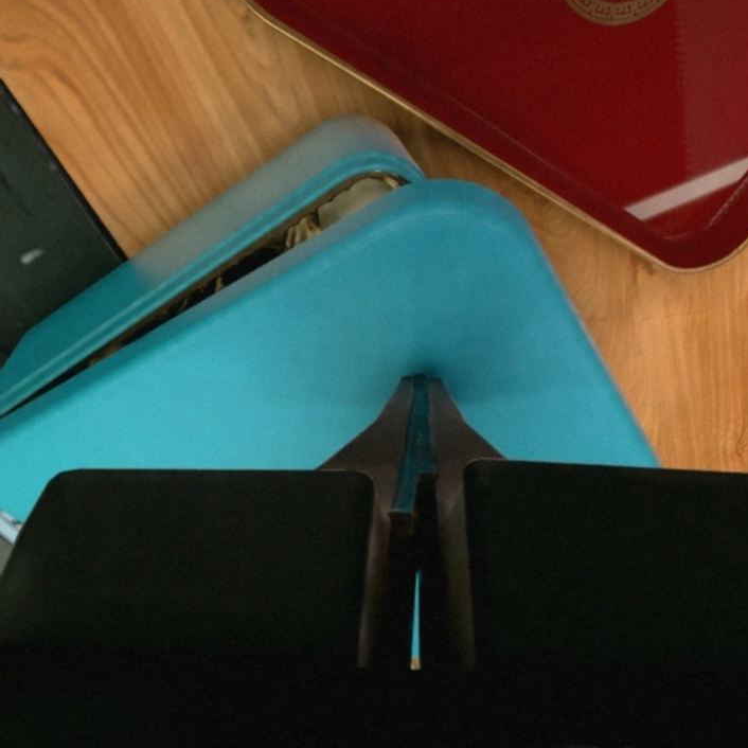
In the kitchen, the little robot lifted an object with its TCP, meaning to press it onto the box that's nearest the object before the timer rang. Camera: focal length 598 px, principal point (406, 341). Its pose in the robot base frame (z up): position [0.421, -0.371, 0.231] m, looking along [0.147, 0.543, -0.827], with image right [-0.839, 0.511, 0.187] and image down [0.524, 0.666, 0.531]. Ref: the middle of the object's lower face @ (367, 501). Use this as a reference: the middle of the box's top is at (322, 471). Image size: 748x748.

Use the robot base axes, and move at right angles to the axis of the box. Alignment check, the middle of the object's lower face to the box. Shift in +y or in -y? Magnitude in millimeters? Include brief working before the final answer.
Move right ≈ -14.7 mm, along [-0.87, 0.49, 0.00]
Move away from the camera ≈ 7.4 mm, along [0.49, 0.87, 0.00]
y: -14.7 × 0.49 + 7.4 × 0.87 = -0.8 mm
Final answer: -y, 0.8 mm
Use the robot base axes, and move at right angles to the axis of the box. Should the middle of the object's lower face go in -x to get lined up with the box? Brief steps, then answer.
Move right ≈ -14.7 mm, along [-0.87, 0.49, 0.00]
Move away from the camera ≈ 7.4 mm, along [0.49, 0.87, 0.00]
x: -14.7 × -0.87 + 7.4 × 0.49 = 16.4 mm
Final answer: no
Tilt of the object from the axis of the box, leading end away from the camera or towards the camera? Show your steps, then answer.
Leading end at (367, 501)
10 mm back along its center line: (366, 526)
If it were straight, that would be at (371, 524)
The difference has a component of 2.5 px away from the camera
At about 2.02 px/mm, that's 2.5 / 2.02 = 1.2 mm
Its tail end leans asin(1.2 / 10) = 7° that way, so its leading end points towards the camera
Final answer: towards
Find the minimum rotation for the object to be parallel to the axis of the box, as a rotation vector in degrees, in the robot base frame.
[1, -13, 0]
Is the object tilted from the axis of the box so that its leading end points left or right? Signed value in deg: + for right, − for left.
11
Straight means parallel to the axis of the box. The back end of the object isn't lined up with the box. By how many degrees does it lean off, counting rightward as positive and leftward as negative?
-11°
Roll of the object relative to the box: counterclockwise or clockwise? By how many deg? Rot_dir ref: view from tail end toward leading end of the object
counterclockwise, 1 degree
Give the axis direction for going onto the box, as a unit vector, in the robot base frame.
[0.00, 0.00, -1.00]
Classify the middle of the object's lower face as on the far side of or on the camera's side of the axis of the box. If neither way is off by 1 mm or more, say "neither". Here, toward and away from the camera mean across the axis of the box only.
camera's side
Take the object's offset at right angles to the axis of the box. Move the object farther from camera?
Yes
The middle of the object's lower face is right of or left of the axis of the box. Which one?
right
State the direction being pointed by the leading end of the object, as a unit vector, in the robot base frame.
[-0.23, -0.01, -0.97]
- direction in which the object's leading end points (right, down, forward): [0.00, -0.64, 0.76]
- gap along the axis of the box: 25.3 mm
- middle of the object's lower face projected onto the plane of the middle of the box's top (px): (358, 451)
